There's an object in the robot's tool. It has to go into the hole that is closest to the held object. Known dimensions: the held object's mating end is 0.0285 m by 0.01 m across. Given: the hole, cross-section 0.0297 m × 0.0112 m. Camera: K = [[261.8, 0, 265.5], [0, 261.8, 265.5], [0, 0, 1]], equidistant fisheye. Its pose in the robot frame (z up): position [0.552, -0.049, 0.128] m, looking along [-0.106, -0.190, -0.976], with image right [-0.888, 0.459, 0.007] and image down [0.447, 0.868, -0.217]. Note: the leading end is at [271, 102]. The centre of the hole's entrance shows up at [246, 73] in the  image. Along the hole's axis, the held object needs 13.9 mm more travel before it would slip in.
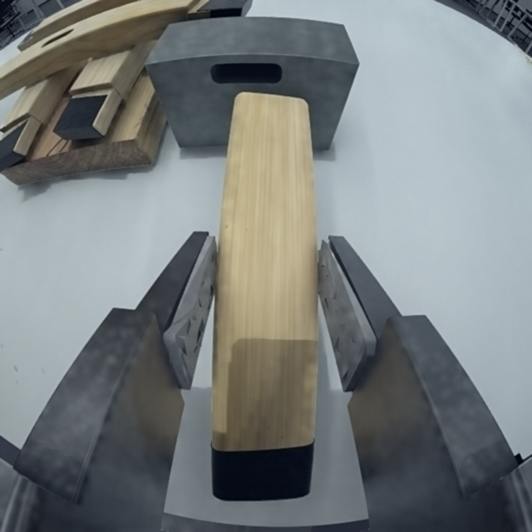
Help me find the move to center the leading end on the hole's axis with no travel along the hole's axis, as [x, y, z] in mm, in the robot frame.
[9.4, -5.2, 4.9]
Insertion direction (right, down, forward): [0.03, -0.98, 0.22]
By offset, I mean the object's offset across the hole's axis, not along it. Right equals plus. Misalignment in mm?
11.1 mm
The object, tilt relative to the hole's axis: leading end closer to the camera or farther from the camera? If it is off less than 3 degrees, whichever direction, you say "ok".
ok
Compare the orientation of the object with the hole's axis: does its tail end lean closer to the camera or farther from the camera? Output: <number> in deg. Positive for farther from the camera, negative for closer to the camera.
-0.6
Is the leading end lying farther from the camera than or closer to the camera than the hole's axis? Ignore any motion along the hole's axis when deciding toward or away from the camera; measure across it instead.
Farther
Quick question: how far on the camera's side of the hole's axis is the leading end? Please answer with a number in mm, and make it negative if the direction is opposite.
-4.1
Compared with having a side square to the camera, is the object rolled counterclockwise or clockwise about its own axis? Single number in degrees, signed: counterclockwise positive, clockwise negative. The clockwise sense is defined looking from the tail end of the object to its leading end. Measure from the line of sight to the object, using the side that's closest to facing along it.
-6.8
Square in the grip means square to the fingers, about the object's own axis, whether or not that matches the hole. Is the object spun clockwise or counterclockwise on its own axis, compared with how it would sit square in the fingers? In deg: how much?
Clockwise, 5.5 degrees
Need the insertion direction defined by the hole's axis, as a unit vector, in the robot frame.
[-0.49, -0.87, 0.00]
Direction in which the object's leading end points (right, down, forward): [0.03, -0.97, 0.23]
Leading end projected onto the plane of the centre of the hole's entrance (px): [271, 82]
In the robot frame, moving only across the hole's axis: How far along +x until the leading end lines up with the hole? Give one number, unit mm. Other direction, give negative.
+9.4
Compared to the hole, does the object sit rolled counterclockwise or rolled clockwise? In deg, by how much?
Clockwise, 6.0 degrees
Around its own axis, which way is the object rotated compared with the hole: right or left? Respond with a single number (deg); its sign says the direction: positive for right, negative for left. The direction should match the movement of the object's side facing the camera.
+6.0
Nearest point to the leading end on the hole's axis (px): [243, 93]
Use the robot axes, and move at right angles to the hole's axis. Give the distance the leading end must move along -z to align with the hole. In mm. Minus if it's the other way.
-4.9
